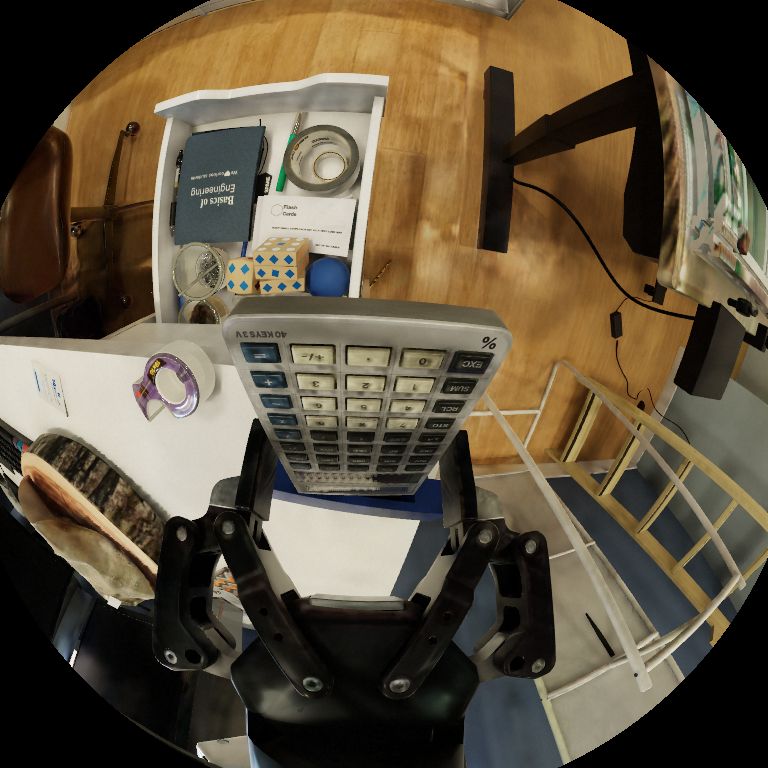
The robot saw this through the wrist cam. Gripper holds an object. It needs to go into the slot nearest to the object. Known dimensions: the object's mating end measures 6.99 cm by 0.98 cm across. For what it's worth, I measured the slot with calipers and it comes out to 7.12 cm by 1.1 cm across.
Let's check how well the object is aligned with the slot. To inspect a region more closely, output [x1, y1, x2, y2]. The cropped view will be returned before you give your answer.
[220, 230, 600, 610]
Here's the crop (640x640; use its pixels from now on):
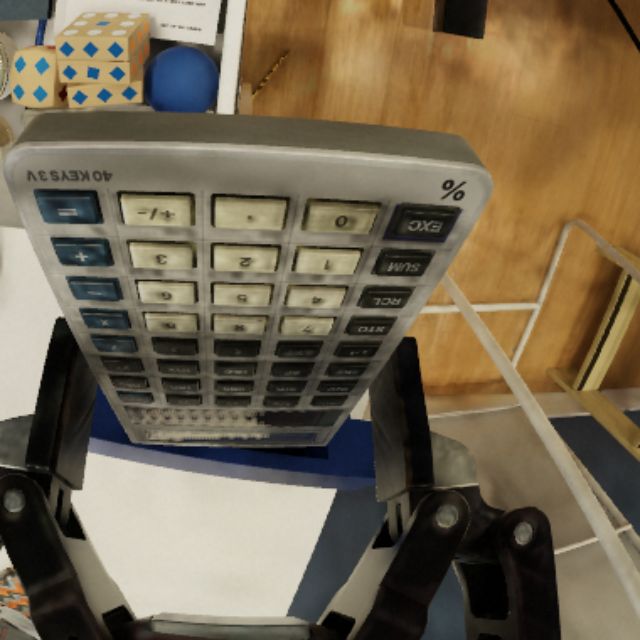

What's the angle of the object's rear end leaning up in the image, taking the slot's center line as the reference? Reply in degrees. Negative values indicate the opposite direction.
3

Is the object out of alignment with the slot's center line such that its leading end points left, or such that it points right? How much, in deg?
Right, 9 deg

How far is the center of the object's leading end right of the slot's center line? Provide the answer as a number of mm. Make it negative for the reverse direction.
-4

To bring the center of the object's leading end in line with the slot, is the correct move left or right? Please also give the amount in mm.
Right, 4 mm

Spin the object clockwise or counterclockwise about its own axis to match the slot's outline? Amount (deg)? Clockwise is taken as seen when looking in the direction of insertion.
Clockwise, 6 deg

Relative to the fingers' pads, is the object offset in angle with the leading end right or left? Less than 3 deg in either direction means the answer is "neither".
neither

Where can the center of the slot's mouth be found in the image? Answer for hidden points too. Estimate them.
[238, 434]

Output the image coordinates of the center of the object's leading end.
[229, 435]

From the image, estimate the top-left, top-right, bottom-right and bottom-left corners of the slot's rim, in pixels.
[146, 403], [329, 432], [328, 459], [141, 431]

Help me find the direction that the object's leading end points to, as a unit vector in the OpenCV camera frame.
[-0.11, 0.60, 0.80]

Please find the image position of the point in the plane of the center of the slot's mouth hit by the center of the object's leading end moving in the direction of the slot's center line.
[226, 438]
